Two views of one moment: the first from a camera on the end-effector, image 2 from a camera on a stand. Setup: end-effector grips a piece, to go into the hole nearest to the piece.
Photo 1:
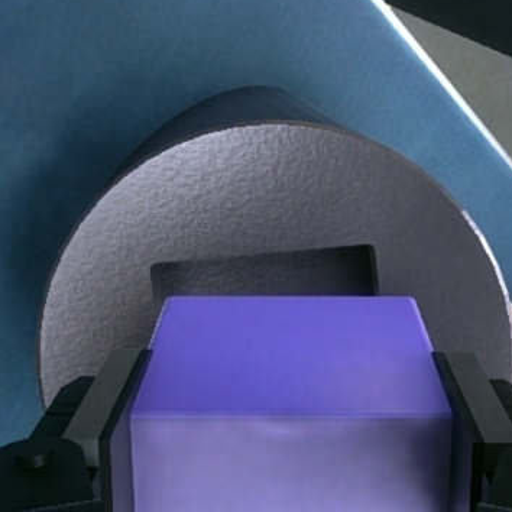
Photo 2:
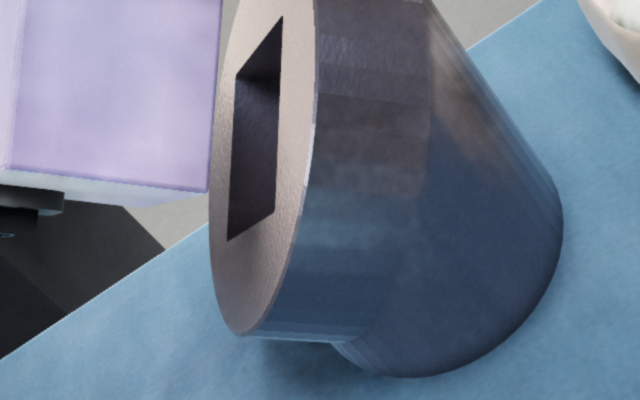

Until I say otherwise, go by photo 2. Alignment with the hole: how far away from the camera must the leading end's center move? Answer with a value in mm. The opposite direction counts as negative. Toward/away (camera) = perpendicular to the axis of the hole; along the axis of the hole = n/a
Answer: 2.6
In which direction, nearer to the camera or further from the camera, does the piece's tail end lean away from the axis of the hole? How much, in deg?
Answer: Nearer, 9.4 degrees
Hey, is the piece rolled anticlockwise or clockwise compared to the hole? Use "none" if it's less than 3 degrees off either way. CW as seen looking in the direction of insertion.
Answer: Clockwise
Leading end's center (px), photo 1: (293, 405)
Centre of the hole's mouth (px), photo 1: (274, 362)
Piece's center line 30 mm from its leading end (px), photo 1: (294, 485)
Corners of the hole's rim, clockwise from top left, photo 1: (149, 263), (378, 241), (397, 458), (174, 478)
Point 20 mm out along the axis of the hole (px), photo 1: (272, 387)
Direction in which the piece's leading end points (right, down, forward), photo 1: [0.01, -0.28, 0.96]
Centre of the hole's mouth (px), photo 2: (253, 135)
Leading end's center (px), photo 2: (182, 108)
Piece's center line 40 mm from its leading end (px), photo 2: (35, 84)
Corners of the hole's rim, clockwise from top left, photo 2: (283, 14), (274, 212), (226, 242), (235, 72)
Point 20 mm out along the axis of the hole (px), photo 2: (183, 126)
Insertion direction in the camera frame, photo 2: [0.95, 0.10, 0.30]
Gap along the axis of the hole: 21.2 mm
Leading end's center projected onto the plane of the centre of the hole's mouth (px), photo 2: (257, 117)
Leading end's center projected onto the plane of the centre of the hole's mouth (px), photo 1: (293, 376)
